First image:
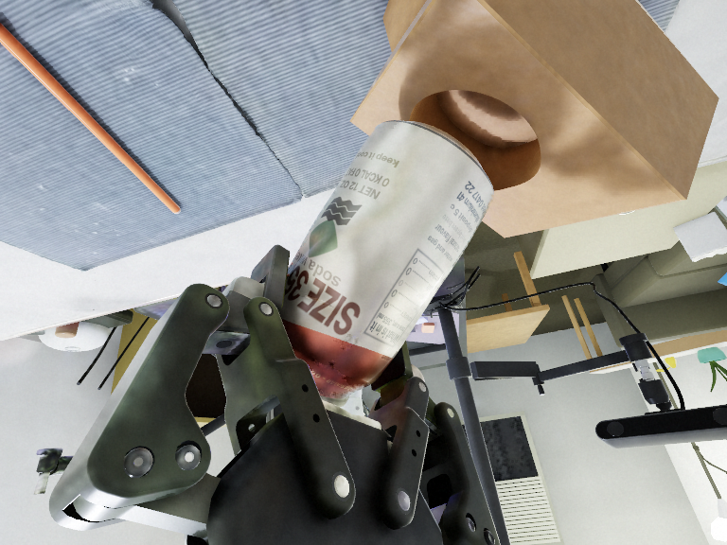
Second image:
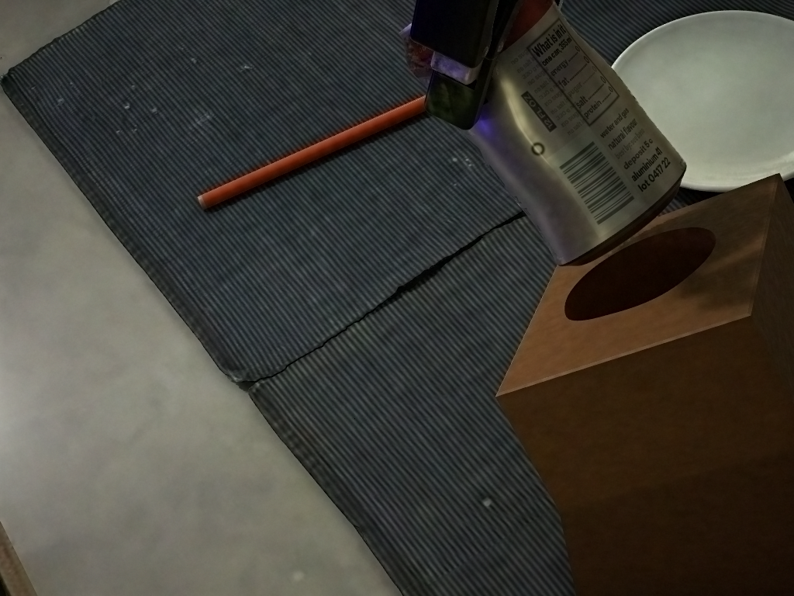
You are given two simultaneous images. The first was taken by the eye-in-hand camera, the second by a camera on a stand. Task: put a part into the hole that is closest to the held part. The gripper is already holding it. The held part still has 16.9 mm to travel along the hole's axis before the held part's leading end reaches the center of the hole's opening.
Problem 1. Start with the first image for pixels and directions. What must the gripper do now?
Tilt the part's rear end 6° right and 11° toward the camera, pivoting on its leading end. Move the part 11 mm right and 6 mm away from the camera. Then slide it straight in.
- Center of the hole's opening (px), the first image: (470,148)
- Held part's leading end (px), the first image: (440,159)
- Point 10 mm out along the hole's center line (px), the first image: (462,164)
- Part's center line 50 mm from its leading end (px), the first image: (383,244)
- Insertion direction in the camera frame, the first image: [0.46, -0.86, 0.22]
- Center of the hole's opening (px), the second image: (636,273)
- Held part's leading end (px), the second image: (627,225)
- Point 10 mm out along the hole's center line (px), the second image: (626,253)
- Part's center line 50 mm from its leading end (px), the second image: (555,132)
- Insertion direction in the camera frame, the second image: [0.47, 0.83, 0.29]
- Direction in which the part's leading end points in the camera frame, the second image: [0.63, 0.76, 0.15]
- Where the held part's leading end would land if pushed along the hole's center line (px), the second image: (644,259)
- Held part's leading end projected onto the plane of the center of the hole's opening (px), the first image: (454,132)
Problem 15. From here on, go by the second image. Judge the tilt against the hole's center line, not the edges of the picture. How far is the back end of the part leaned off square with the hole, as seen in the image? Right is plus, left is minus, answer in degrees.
-11°
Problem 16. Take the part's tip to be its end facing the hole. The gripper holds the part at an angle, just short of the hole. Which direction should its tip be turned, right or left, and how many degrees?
Left, 11 degrees
